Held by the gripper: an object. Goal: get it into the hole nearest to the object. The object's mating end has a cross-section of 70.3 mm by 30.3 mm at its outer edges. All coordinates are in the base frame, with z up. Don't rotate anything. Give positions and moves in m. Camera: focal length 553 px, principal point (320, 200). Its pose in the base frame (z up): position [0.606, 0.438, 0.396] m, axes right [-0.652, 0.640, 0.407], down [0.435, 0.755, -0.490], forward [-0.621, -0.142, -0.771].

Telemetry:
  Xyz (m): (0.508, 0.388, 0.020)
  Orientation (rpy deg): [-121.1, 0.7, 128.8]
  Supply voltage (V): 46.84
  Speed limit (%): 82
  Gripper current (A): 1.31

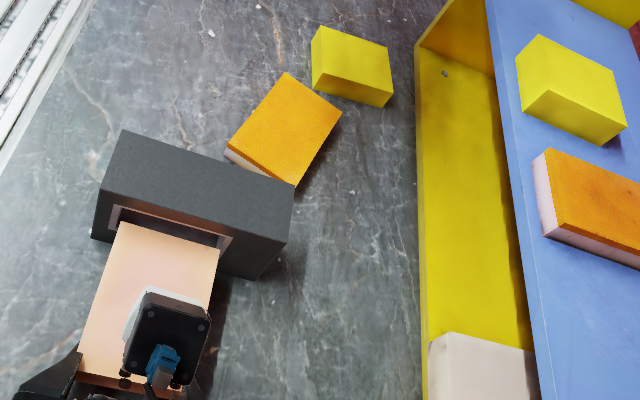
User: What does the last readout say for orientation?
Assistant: [-121.1, 0.7, 128.8]
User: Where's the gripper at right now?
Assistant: (0.508, 0.388, 0.020)
